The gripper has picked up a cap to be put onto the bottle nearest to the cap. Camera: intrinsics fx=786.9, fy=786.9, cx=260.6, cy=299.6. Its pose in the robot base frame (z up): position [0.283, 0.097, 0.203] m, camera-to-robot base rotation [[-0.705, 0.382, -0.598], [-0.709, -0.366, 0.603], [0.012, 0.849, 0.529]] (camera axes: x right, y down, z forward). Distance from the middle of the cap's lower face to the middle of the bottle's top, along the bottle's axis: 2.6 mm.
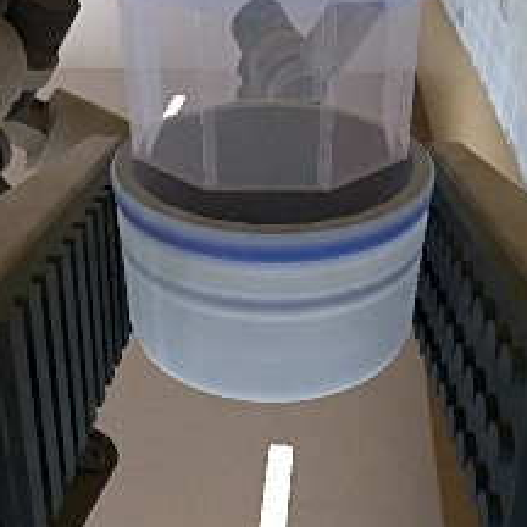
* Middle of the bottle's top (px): [272, 138]
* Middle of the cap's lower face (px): [272, 156]
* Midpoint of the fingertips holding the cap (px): [273, 220]
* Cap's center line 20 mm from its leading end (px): [270, 311]
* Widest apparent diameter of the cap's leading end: 324 px
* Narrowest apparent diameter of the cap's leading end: 136 px
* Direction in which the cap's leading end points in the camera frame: [0.00, -0.83, -0.56]
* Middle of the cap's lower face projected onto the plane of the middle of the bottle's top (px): [272, 132]

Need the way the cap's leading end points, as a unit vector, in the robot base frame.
[0.02, -0.04, -1.00]

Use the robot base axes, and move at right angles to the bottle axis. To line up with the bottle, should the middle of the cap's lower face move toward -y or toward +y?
-y

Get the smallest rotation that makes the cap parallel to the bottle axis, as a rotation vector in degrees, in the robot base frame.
[2, 1, 0]

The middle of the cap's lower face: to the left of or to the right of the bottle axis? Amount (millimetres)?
0.0 mm

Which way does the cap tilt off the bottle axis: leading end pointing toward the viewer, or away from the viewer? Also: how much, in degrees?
Toward, 2 degrees

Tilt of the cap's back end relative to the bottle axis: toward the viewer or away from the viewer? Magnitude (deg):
Away, 2 degrees

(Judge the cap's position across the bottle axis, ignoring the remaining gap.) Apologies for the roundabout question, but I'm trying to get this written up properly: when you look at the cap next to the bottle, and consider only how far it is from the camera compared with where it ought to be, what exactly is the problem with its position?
It's too far from the camera
